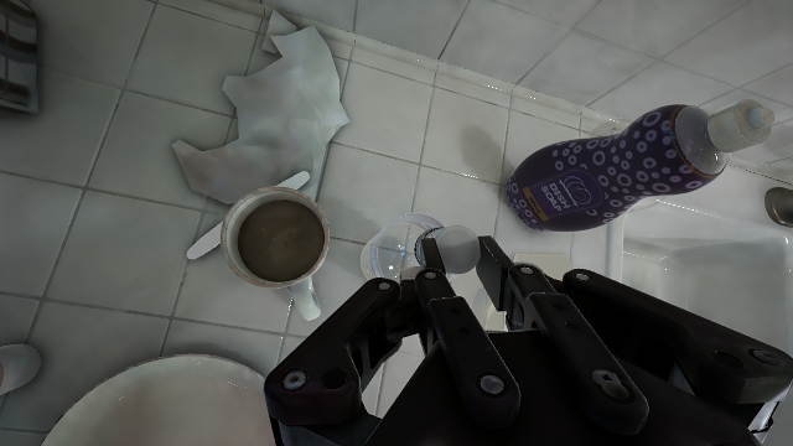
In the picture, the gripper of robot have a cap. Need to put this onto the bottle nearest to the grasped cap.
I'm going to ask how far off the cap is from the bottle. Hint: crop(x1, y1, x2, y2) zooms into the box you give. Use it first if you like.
crop(390, 190, 520, 320)
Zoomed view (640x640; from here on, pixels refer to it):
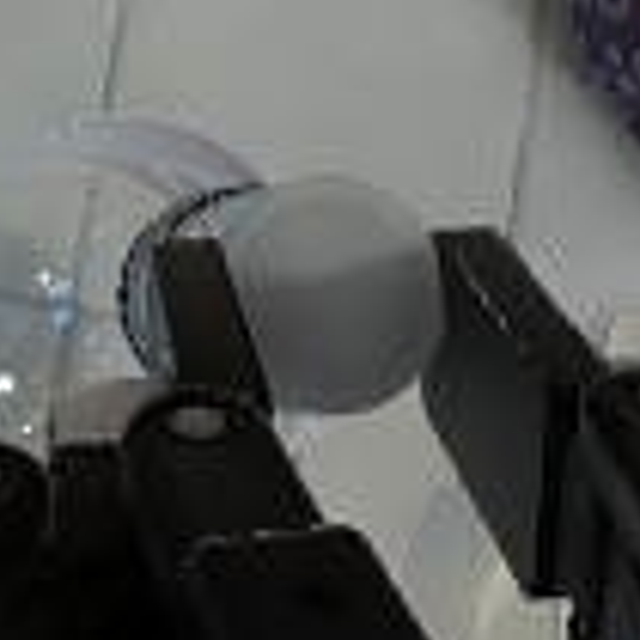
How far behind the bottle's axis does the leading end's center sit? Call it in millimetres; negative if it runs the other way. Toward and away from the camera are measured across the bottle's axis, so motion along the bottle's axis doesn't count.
0.0
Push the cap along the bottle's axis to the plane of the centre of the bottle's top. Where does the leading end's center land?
(268, 306)
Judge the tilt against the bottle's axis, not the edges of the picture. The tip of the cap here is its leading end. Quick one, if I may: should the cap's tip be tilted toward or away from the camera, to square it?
Toward
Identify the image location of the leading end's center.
(305, 299)
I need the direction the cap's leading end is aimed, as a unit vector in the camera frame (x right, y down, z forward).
[-0.03, 0.13, 0.99]
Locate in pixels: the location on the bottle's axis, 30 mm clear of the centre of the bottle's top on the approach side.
(369, 266)
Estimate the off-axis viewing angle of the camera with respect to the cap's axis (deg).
12
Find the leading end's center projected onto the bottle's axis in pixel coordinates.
(300, 281)
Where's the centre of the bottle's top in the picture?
(264, 289)
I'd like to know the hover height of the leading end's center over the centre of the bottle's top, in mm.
11.6
